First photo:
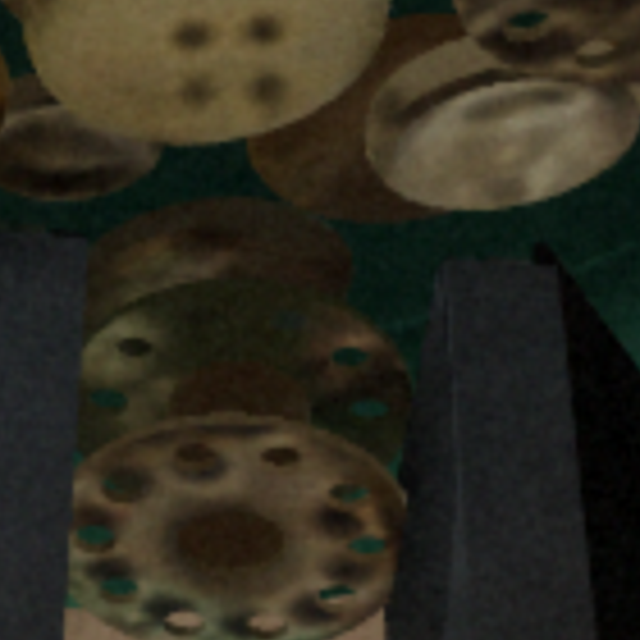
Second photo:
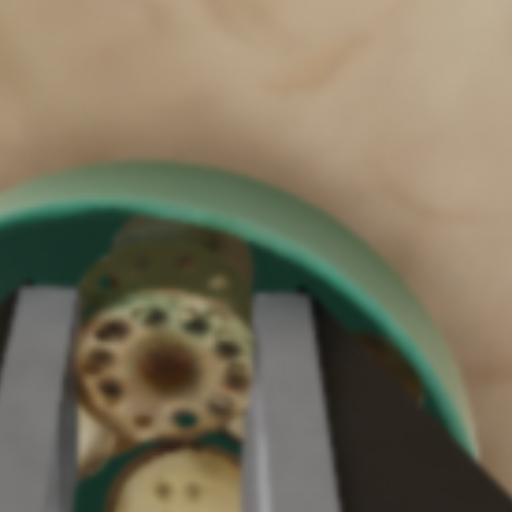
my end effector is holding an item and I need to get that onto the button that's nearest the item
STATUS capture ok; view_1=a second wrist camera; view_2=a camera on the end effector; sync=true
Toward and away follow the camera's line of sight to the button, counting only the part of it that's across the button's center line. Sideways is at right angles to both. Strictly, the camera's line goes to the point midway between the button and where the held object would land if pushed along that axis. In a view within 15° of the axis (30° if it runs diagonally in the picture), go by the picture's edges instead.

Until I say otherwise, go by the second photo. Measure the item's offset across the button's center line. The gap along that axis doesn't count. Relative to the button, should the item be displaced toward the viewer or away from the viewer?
Toward the viewer
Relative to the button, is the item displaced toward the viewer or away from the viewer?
Away from the viewer
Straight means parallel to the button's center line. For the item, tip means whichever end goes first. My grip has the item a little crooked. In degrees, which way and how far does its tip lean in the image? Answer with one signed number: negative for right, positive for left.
13°
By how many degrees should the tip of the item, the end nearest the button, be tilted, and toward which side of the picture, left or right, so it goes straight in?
13° to the right
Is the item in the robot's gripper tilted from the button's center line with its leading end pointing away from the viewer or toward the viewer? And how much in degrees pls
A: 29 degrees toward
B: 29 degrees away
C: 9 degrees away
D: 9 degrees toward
D
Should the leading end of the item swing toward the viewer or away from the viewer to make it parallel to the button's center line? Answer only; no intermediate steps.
away
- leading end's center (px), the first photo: [239, 398]
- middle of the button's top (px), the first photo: [213, 303]
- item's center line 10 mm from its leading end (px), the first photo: [238, 527]
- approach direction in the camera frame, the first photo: [-0.15, -0.79, 0.59]
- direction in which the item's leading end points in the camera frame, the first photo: [-0.02, -0.64, 0.77]
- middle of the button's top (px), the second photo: [179, 274]
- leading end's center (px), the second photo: [164, 313]
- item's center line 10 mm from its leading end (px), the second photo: [161, 366]
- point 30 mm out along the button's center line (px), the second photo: [130, 380]
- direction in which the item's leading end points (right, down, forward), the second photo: [-0.08, -0.44, 0.89]
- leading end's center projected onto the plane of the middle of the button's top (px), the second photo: [175, 288]
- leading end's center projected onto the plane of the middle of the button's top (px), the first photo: [222, 286]
